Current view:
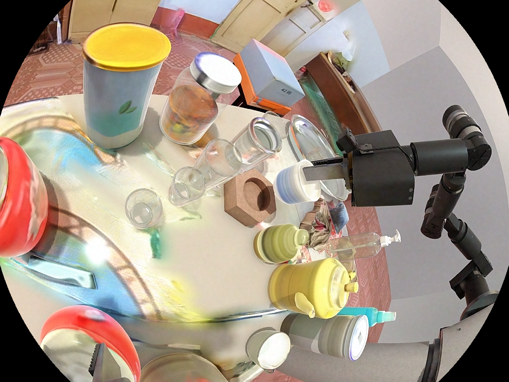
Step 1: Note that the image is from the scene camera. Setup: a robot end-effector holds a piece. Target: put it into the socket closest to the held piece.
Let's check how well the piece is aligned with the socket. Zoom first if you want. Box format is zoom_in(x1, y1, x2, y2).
zoom_in(230, 150, 340, 260)
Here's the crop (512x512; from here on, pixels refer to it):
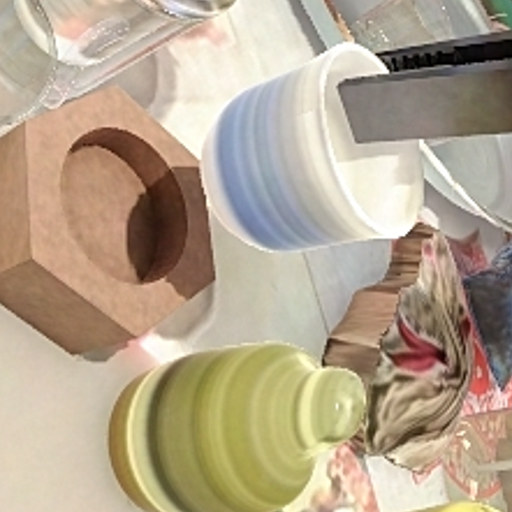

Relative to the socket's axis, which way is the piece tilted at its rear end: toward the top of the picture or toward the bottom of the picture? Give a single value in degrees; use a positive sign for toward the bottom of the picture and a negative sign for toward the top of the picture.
5

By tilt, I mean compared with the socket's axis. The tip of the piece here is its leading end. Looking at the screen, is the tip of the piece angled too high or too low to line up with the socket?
Too high

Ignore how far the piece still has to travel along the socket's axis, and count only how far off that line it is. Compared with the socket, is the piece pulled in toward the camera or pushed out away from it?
Pushed out

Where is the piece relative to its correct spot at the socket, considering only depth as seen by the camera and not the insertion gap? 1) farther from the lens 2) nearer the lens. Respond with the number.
1

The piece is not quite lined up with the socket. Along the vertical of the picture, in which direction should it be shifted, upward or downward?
Upward
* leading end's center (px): (237, 181)
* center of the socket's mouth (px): (127, 204)
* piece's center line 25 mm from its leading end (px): (294, 163)
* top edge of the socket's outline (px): (93, 129)
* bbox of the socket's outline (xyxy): [59, 127, 187, 284]
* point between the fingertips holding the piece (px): (353, 100)
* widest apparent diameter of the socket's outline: 164 px
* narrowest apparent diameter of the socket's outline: 118 px
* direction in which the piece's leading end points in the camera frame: [-0.67, 0.23, 0.70]
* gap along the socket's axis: 45 mm
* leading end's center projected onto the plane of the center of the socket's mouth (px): (153, 217)
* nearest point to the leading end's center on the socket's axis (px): (210, 165)
